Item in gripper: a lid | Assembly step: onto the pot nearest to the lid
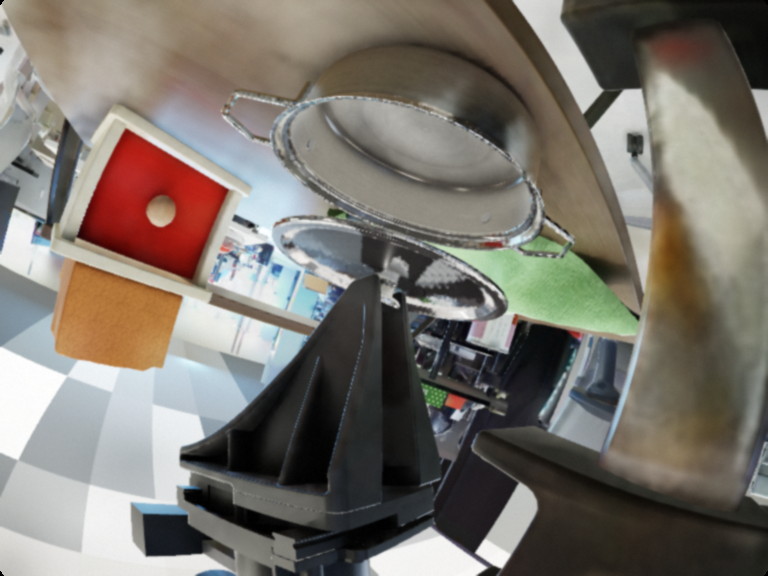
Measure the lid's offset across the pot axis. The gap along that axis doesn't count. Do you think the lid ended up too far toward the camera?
No
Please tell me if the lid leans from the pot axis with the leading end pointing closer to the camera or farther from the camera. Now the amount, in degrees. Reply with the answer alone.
farther, 6°
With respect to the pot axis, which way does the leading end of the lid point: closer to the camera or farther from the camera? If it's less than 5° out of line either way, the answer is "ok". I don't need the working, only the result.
farther
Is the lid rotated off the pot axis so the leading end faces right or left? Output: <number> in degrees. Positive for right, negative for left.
-1
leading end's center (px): (387, 275)
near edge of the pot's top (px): (426, 110)
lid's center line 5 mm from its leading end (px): (383, 286)
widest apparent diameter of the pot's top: 290 px
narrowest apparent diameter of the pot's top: 124 px
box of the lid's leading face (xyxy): [272, 211, 509, 316]
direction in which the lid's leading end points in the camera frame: [0.31, -0.92, 0.22]
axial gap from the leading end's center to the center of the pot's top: 25.4 mm
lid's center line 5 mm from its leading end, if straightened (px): (382, 287)
